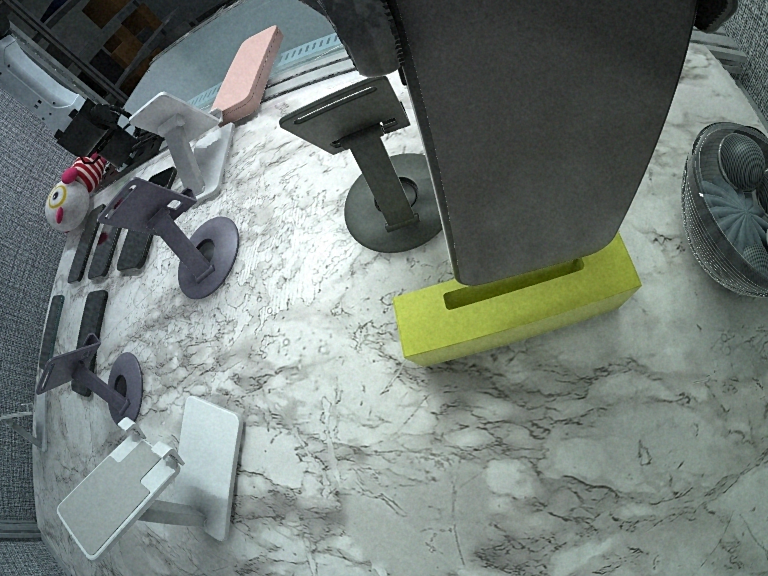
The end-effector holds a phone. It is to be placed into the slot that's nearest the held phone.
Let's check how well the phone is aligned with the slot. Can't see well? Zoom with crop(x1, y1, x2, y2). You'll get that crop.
crop(348, 0, 768, 420)
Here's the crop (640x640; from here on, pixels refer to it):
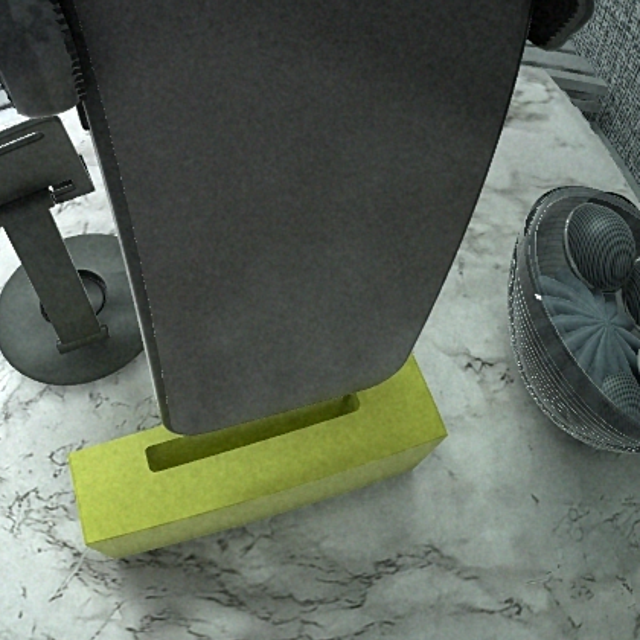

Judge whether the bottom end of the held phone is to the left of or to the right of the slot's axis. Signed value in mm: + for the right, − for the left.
8

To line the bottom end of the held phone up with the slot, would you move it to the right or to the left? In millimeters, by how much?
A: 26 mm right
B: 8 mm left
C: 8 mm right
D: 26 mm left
B

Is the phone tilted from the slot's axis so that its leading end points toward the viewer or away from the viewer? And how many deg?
Toward, 6°

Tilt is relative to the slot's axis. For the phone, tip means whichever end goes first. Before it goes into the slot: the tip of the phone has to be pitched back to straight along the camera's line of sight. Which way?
Away from the lens

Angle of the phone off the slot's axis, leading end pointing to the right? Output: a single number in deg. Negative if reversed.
-3

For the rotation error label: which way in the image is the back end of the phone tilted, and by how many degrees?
Right, 3°

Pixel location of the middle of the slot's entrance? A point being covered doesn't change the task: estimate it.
(255, 428)

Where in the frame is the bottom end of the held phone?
(284, 401)

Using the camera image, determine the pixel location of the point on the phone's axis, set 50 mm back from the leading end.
(309, 282)

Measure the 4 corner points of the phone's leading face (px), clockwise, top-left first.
(181, 415), (368, 365), (379, 387), (189, 439)

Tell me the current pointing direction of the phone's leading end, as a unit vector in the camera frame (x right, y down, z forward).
[0.27, 0.41, 0.87]

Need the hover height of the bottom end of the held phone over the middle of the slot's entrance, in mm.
22 mm

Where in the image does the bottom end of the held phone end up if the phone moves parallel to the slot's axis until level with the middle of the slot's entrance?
(280, 427)

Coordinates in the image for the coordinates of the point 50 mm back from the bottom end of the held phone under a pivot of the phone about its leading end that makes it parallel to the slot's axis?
(297, 302)
